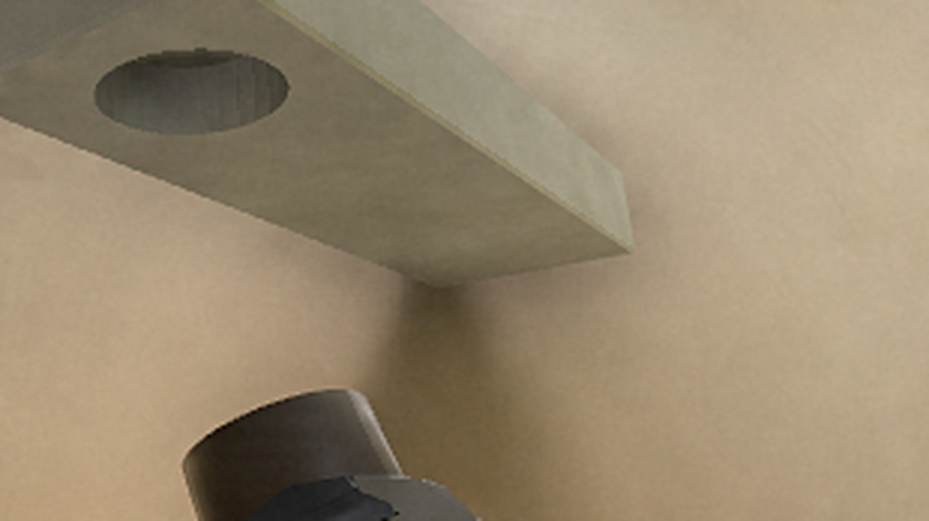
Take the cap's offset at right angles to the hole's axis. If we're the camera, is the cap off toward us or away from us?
away from us
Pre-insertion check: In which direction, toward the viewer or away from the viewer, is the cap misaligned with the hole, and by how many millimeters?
Away from the viewer, 1.9 mm
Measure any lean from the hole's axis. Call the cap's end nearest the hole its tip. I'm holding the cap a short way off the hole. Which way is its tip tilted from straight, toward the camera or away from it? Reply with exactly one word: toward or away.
away
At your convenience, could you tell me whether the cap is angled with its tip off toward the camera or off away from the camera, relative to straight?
Away
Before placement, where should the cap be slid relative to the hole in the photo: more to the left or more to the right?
It should be slid more to the left.
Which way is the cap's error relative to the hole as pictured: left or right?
Right
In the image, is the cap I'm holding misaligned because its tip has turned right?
No
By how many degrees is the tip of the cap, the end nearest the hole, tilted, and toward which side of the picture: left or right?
18° to the left
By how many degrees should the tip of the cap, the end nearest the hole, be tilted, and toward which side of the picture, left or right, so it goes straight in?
18° to the right
